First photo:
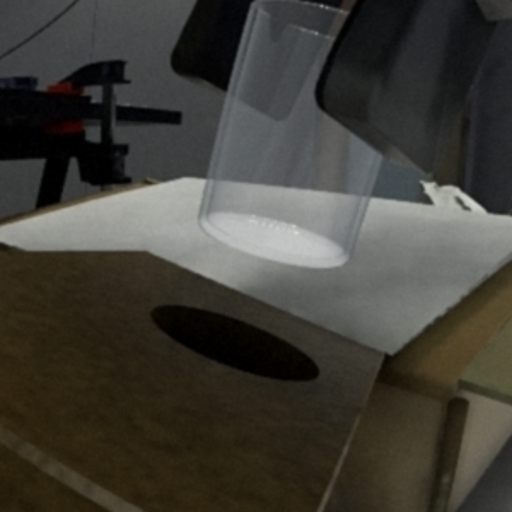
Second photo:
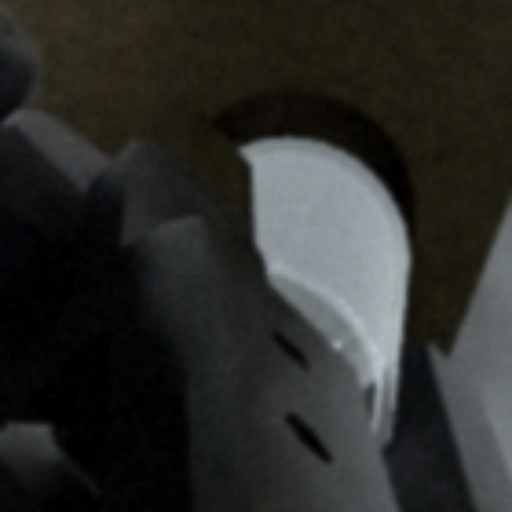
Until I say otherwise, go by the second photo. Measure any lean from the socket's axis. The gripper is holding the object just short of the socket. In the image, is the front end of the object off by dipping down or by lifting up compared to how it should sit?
up
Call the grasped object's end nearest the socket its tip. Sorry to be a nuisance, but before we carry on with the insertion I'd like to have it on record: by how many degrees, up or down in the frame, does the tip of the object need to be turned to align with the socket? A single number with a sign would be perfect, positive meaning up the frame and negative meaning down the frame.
-7.4°
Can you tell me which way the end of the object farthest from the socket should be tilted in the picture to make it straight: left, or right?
Right
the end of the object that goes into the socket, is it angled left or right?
right
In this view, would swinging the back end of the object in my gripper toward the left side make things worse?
Yes
